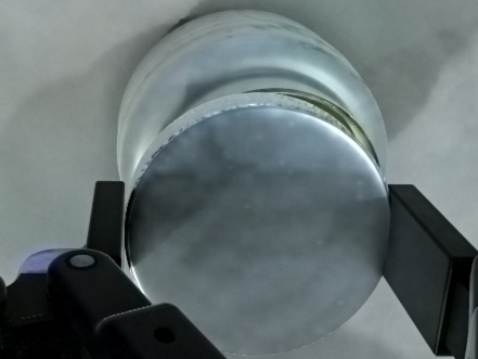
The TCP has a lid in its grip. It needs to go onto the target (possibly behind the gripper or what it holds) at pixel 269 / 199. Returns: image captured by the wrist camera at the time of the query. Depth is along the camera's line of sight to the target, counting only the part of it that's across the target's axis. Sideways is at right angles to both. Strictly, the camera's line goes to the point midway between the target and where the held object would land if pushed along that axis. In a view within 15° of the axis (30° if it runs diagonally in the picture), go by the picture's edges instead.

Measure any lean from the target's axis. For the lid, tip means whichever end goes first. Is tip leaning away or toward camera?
away

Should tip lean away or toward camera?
toward

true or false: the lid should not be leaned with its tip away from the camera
true

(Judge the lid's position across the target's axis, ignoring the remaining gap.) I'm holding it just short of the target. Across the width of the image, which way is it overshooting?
To the left.
